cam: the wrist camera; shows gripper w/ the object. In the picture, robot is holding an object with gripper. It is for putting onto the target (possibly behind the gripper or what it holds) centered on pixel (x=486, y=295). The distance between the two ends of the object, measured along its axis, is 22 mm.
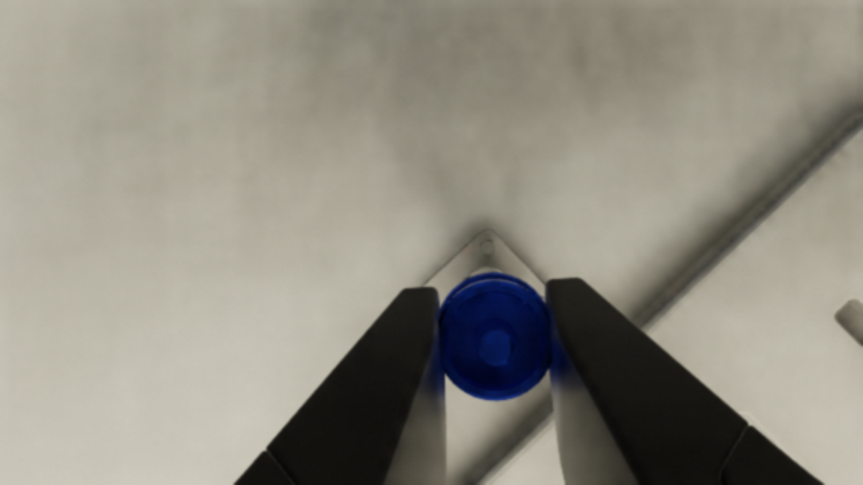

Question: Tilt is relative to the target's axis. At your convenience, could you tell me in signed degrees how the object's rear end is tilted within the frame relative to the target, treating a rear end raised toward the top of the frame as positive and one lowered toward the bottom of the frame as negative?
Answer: -6°
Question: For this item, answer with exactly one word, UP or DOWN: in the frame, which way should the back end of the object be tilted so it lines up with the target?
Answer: UP
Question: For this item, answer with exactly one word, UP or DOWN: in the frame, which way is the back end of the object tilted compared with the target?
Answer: DOWN
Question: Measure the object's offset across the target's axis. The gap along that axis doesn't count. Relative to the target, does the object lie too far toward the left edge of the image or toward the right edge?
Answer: It lies too far toward the right edge.
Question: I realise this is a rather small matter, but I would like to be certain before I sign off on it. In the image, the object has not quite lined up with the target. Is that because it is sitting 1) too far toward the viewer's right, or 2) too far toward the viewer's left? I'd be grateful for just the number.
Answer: 1
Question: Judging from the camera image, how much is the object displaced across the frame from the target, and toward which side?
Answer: 0.8 mm toward the right
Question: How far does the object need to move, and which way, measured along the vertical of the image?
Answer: 5.1 mm toward the top
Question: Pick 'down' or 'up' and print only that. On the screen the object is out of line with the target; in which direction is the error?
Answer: down
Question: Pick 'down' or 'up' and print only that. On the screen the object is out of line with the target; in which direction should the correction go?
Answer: up
